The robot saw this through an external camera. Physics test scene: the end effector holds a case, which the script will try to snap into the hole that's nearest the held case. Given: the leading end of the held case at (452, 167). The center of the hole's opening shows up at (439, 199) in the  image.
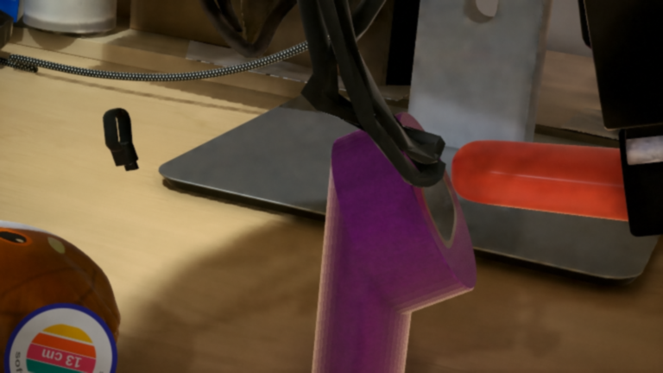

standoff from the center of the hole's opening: 4 mm

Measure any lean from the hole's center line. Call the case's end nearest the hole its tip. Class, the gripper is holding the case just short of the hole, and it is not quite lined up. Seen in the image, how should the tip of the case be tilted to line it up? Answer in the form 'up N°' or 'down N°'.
down 27°

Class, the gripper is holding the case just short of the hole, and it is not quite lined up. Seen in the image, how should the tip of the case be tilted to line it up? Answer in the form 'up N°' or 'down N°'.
down 27°

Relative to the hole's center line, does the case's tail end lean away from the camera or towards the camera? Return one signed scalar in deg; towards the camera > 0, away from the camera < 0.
-3

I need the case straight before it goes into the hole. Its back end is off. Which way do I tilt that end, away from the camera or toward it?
Toward the camera.

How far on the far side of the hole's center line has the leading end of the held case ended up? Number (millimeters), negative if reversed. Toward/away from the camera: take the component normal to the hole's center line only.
21
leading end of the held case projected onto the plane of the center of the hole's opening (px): (441, 171)
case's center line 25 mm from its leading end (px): (521, 174)
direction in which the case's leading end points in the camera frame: [-0.97, -0.10, 0.21]
